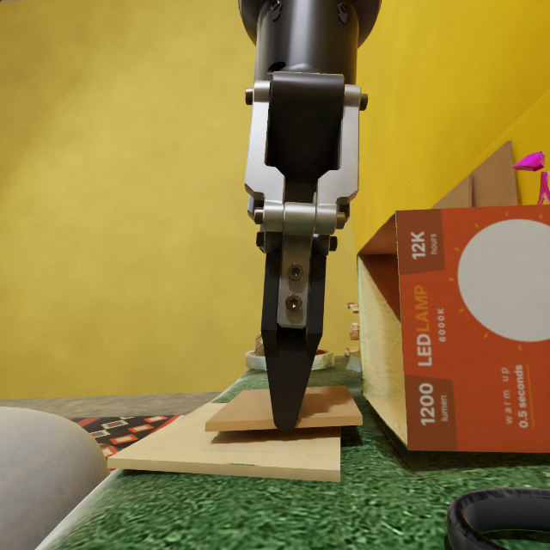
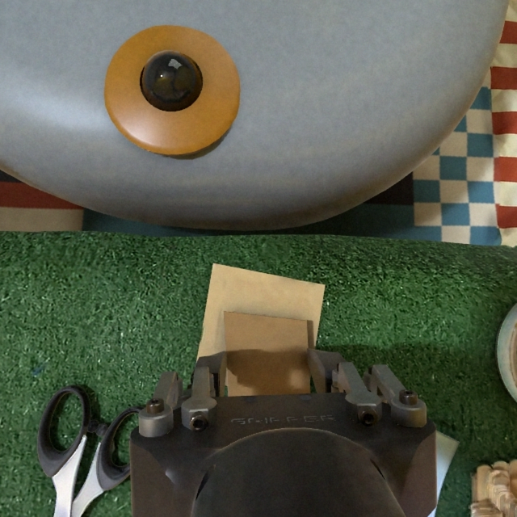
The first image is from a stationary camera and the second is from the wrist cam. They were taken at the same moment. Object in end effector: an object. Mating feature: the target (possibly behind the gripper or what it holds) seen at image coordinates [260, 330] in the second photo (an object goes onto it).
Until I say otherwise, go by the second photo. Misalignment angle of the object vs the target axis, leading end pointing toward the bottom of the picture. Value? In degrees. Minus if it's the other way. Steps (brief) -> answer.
Leading end at [266, 358]
10 mm back along its center line: [266, 361]
If it were straight, that would be at [267, 361]
The difference has a component of 0.2 px toward the bottom of the picture
At about 1.74 px/mm, that's 0.2 / 1.74 = 0.1 mm
Its rear end leans asin(0.1 / 10) = 1° that way, so its leading end points toward the top of the picture
Final answer: -1
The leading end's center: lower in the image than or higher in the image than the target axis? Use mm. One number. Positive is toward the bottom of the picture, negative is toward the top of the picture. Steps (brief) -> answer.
Leading end at [266, 358], target at [260, 330]
Gap along the axis ≈ 4.5 mm
Pushed straight on, it lands at [265, 356]
Its miss has a component of 26.1 px toward the bottom of the picture
Scale that way ≈ 1.62 px/mm
Offset = 26.1 / 1.62 = 16.1 mm
Final answer: 16.1
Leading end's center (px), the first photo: [288, 408]
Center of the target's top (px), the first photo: [249, 424]
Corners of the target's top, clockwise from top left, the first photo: [107, 459], [204, 401], [342, 401], [340, 468]
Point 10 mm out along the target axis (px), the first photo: [248, 398]
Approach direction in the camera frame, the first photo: [0.05, 0.99, -0.14]
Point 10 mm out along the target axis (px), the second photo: [260, 332]
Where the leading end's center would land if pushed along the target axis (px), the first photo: [289, 419]
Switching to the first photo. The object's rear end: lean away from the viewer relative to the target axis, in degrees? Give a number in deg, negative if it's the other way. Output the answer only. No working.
0
